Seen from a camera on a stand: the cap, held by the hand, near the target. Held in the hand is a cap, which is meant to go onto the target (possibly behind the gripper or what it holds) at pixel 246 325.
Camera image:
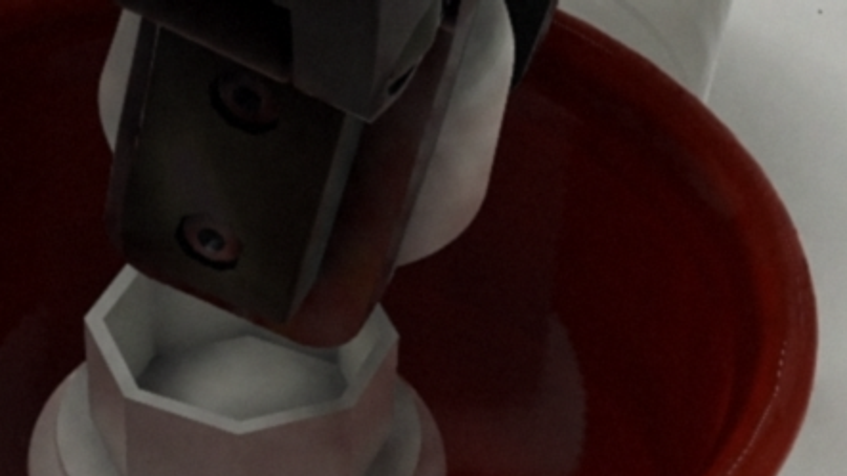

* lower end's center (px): [300, 128]
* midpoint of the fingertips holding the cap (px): [334, 157]
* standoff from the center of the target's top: 19 mm

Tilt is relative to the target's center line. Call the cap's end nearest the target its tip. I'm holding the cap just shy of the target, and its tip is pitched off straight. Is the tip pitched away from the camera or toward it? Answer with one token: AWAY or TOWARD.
AWAY

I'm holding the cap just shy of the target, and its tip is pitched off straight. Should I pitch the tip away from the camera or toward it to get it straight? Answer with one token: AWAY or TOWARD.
TOWARD

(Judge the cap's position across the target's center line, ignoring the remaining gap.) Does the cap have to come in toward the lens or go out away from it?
in

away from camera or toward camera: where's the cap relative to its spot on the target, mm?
away from camera, 4 mm

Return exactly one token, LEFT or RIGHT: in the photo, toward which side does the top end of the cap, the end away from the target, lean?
RIGHT

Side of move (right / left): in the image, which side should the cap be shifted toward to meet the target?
Left

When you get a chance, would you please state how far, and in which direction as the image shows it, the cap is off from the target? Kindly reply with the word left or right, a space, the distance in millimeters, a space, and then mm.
right 4 mm
